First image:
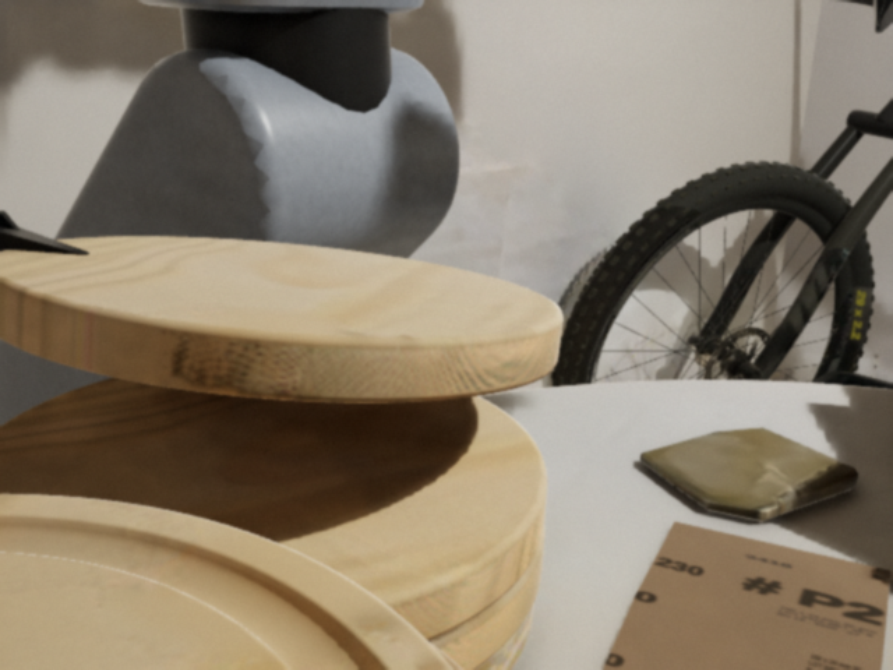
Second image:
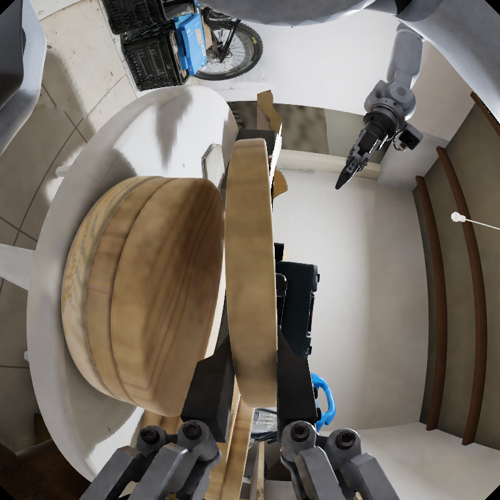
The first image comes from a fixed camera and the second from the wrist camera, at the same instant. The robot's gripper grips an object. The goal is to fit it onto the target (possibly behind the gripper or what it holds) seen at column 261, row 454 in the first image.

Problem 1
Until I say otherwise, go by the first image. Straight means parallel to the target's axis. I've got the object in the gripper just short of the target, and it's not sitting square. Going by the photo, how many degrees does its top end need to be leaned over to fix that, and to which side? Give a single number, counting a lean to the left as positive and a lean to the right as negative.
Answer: 5°
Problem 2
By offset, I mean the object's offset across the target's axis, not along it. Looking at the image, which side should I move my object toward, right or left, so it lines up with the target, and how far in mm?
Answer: Left, 8.8 mm
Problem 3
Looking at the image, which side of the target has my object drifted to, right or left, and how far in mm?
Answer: Right, 8.8 mm
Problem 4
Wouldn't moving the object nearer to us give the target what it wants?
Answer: Yes
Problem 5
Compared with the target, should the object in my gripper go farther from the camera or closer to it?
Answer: It should go closer to the camera.
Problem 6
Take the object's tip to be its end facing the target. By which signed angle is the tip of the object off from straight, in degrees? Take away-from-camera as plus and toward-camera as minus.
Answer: -7°
